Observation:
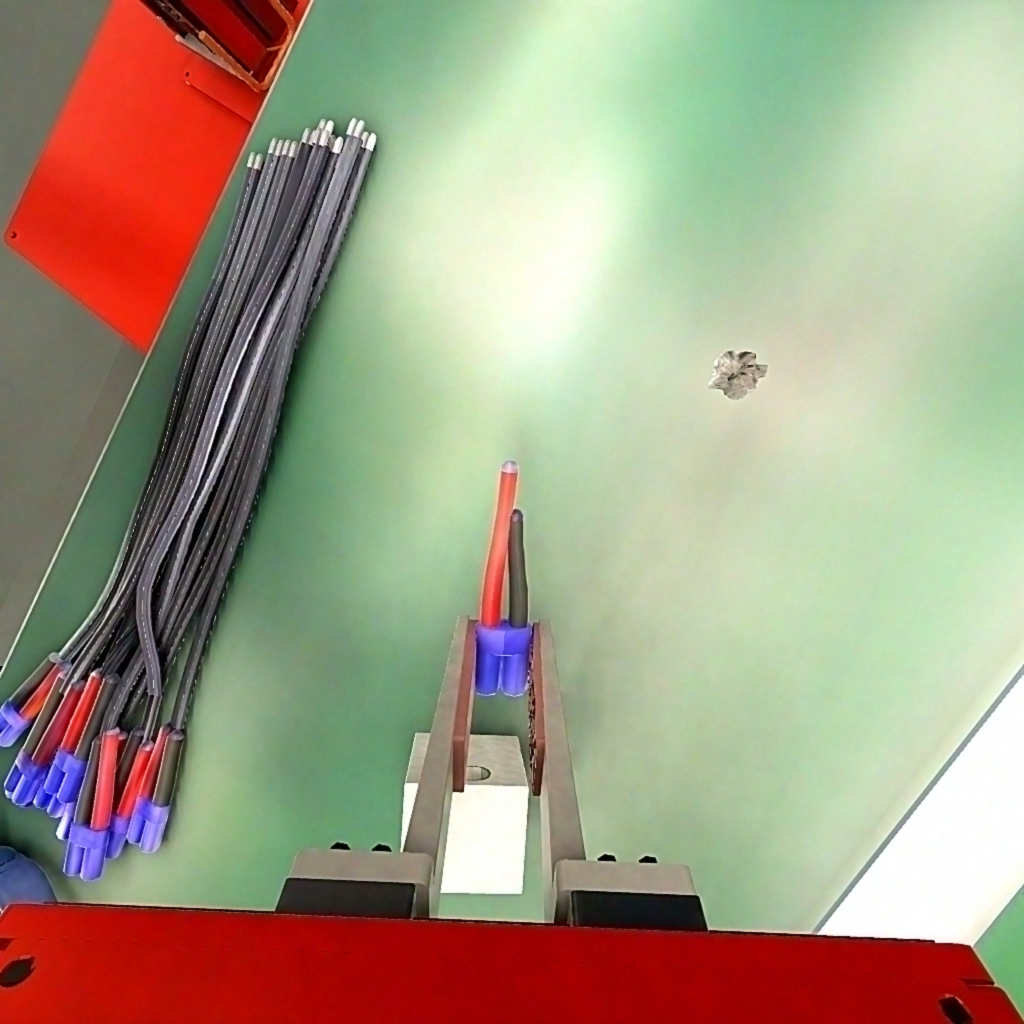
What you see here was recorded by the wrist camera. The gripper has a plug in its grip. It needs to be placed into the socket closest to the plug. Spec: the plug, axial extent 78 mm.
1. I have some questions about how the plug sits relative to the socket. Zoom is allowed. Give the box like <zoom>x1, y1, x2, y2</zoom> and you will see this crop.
<zoom>320, 480, 800, 960</zoom>
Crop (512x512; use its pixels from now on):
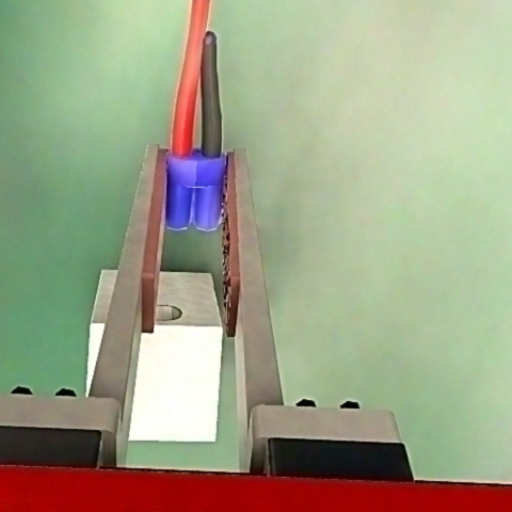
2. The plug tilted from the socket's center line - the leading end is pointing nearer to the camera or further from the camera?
Further
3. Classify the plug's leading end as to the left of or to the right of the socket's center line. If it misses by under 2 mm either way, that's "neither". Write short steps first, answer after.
Leading end at [191, 223], socket at [150, 312]
Gap along the axis ≈ 34.5 mm
Pushed straight in, it lands at [184, 332]
Its miss has a component of 35.8 px to the right
Scale that way ≈ 3.09 px/mm
Offset = 35.8 / 3.09 = 11.6 mm
Answer: Right
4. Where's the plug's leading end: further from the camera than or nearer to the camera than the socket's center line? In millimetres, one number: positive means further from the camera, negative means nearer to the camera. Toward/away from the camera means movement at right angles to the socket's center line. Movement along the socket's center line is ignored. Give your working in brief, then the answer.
Leading end at [191, 223], socket at [150, 312]
Gap along the axis ≈ 34.5 mm
Pushed straight in, it lands at [184, 332]
Its miss has a component of 18.0 px nearer to the camera
Scale that way ≈ 1.43 px/mm
Offset = 18.0 / 1.43 = 12.6 mm
Answer: -12.6
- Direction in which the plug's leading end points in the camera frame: [-0.06, 0.95, 0.29]
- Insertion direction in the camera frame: [-0.06, 1.00, 0.03]
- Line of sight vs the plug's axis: 57 degrees
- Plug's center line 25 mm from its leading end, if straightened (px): [196, 144]
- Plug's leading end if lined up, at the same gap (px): [156, 209]
